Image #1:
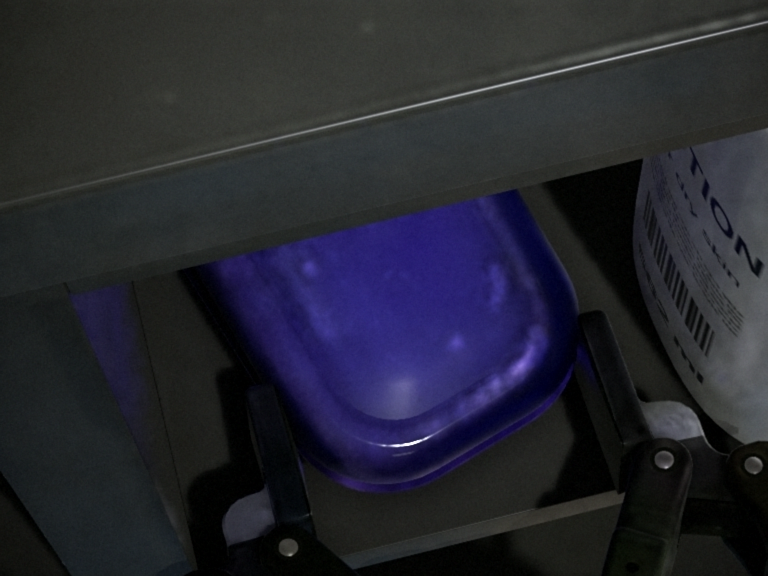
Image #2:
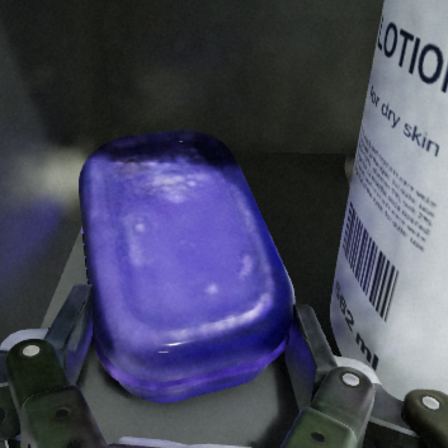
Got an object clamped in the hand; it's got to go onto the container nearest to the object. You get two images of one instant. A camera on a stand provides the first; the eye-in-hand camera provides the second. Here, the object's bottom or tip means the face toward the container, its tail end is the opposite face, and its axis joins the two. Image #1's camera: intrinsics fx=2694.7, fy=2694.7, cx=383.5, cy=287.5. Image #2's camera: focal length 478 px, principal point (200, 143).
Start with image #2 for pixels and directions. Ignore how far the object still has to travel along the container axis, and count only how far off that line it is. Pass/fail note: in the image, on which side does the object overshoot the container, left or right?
Right
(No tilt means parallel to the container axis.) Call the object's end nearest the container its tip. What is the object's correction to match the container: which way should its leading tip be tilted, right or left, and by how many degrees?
Right, 2.6 degrees
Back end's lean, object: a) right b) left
a
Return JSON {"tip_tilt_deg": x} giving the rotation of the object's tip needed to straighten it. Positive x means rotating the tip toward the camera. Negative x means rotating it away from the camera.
{"tip_tilt_deg": 15.1}
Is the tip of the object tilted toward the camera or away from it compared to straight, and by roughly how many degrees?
Away from the camera, 15.1°
